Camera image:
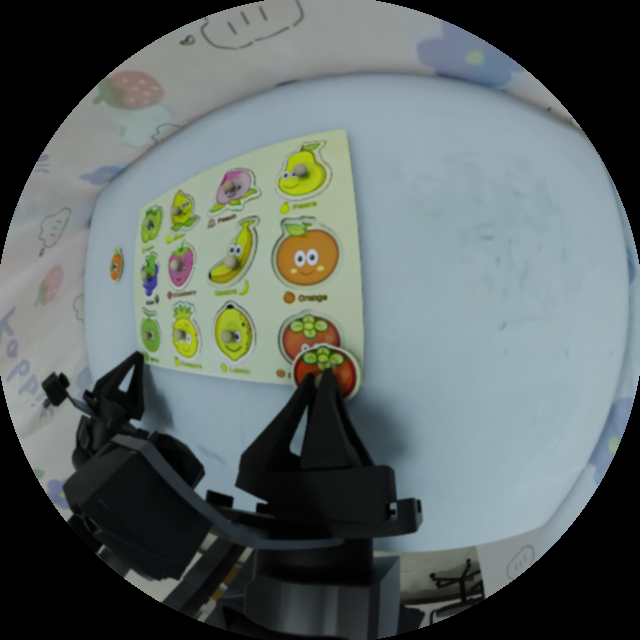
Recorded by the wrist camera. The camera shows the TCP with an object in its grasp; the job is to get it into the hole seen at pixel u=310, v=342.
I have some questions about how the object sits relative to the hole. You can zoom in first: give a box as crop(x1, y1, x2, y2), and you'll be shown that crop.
crop(230, 240, 450, 460)
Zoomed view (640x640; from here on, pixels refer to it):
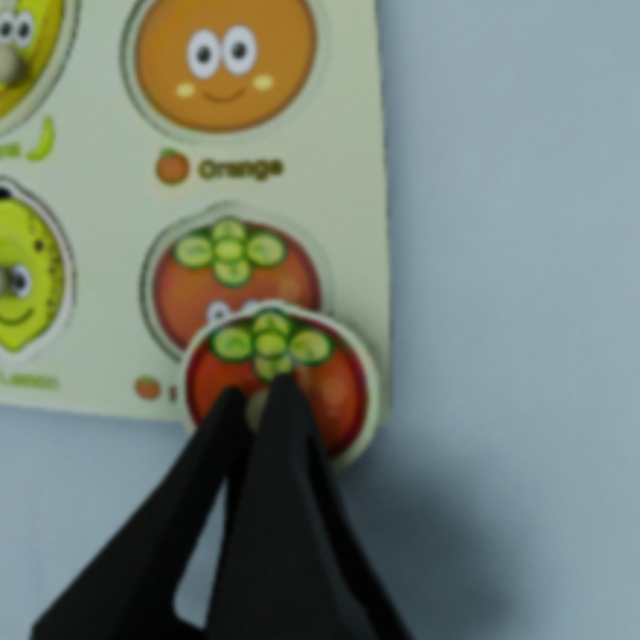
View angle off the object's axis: 22 deg
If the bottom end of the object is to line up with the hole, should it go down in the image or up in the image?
Up
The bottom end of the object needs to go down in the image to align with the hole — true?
No
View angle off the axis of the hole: 20 deg
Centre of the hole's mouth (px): [233, 296]
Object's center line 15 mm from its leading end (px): [257, 405]
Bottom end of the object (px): [277, 392]
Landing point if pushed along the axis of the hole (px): [284, 383]
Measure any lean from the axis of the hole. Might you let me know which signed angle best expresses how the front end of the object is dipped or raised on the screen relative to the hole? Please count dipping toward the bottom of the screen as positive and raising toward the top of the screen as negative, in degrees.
+6°
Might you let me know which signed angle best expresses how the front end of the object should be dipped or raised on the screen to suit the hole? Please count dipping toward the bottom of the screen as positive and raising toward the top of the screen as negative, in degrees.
-6°
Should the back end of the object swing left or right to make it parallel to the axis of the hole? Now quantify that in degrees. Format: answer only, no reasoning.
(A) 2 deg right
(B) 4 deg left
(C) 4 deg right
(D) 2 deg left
C
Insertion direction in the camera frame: [0.26, -0.08, 0.96]
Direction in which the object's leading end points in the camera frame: [0.33, 0.03, 0.94]
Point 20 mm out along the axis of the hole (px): [208, 311]
